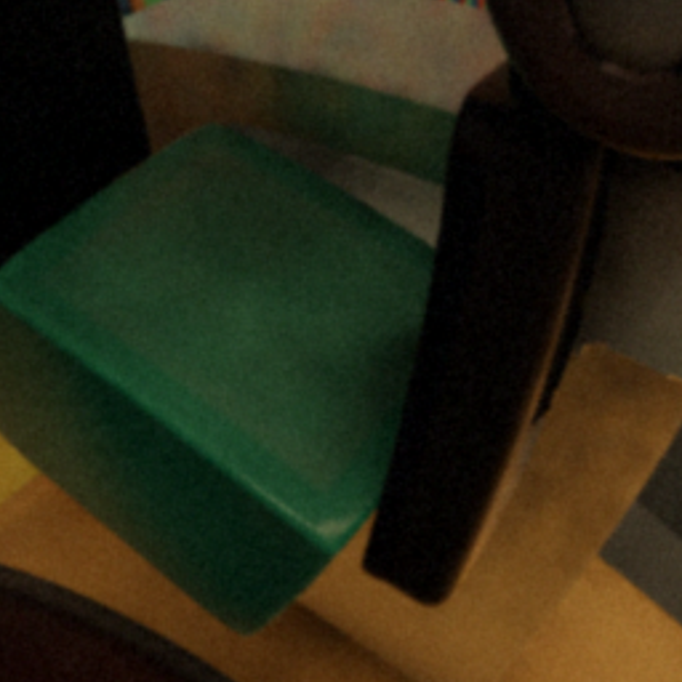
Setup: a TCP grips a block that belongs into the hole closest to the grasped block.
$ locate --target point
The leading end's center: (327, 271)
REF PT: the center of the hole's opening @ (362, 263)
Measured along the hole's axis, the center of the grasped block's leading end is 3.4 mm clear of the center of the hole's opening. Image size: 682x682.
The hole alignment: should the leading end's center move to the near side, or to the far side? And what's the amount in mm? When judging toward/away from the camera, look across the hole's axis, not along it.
1.4 mm to the near side
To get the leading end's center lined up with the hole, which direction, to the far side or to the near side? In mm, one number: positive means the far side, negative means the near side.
-1.4
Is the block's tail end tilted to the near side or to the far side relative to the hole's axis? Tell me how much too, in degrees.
0°
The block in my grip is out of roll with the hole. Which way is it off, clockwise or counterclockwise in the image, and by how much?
Clockwise, by 14°.
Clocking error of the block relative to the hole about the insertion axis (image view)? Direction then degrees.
CW 14 deg
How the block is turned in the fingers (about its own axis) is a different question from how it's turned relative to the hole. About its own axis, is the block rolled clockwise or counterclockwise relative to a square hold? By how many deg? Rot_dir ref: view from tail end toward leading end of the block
15° clockwise
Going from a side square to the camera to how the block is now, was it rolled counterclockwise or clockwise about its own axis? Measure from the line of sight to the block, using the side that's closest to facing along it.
Counterclockwise
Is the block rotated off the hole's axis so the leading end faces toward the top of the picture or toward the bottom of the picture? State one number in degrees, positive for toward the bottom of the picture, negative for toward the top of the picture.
+1
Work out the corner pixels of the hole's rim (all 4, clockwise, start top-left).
(213, 115), (550, 231), (492, 420), (228, 291)
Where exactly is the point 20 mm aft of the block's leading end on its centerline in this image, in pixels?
(215, 380)
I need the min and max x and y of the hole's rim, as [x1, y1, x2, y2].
[213, 115, 550, 420]
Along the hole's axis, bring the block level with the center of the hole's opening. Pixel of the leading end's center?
(342, 256)
